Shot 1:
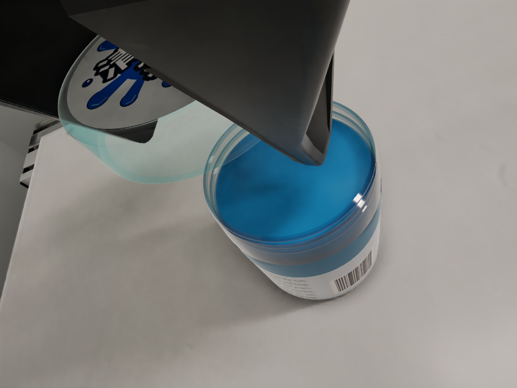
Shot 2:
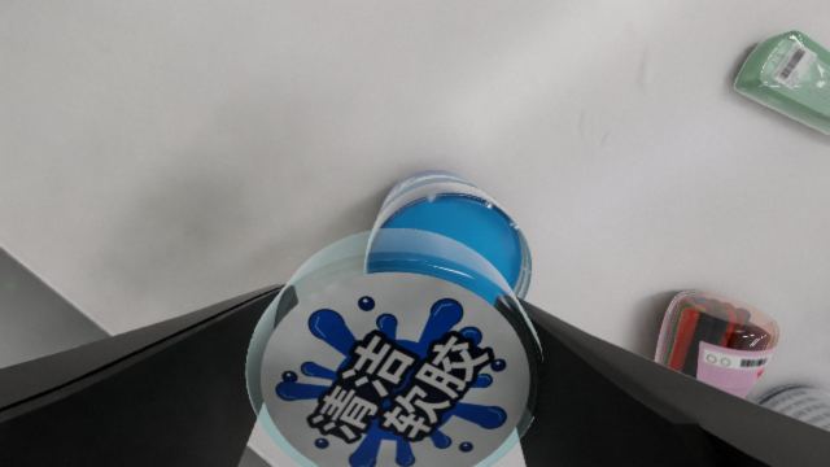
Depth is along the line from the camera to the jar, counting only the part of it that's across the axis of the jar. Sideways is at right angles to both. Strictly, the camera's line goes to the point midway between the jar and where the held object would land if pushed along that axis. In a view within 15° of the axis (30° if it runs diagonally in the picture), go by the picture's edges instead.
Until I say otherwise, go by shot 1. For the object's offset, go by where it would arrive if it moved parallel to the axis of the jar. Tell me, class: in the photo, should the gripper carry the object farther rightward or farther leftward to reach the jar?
It should carry it farther rightward.

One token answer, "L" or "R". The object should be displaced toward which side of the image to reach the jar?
R

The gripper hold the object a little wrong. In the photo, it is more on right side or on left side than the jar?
Left side

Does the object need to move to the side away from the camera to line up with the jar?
No

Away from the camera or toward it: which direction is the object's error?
Away from the camera.
